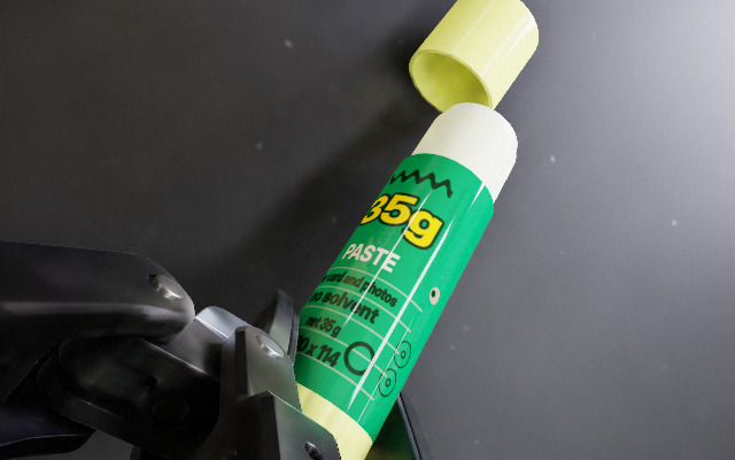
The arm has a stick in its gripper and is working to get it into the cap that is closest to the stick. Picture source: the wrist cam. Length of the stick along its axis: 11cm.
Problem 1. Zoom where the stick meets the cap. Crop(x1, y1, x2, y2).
crop(270, 0, 700, 430)
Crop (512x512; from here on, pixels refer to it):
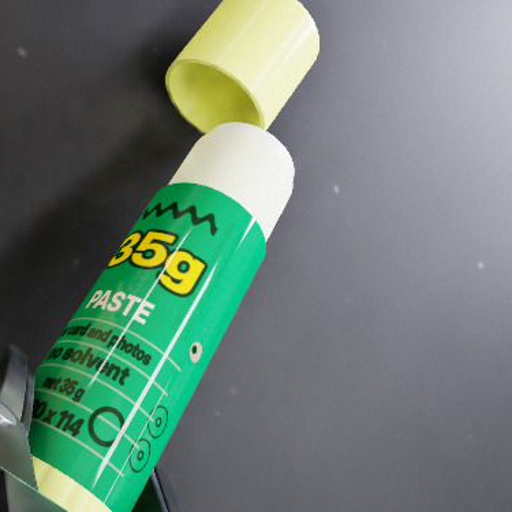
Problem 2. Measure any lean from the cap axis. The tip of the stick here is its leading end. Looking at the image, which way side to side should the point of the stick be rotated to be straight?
Right
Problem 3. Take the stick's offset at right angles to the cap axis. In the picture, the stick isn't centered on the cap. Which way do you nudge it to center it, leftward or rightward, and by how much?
Leftward, 15.7 mm
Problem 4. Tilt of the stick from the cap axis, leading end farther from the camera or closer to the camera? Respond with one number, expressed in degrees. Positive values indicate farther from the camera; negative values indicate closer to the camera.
+13
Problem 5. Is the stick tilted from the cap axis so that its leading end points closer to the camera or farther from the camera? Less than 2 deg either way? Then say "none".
farther
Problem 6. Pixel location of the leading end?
(248,160)
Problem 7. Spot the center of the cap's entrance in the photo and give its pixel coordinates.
(213,104)
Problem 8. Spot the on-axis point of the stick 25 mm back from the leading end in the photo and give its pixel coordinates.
(207,229)
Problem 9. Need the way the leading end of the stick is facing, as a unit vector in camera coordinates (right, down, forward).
[0.48, -0.73, 0.48]
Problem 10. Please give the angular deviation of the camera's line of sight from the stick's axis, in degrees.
47
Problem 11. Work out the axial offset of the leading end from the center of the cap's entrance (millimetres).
8.6
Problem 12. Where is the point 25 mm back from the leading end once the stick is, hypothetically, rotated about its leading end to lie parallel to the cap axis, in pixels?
(195,235)
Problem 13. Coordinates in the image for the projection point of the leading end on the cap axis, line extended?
(195,128)
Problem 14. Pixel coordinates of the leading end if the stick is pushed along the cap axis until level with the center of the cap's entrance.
(265,136)
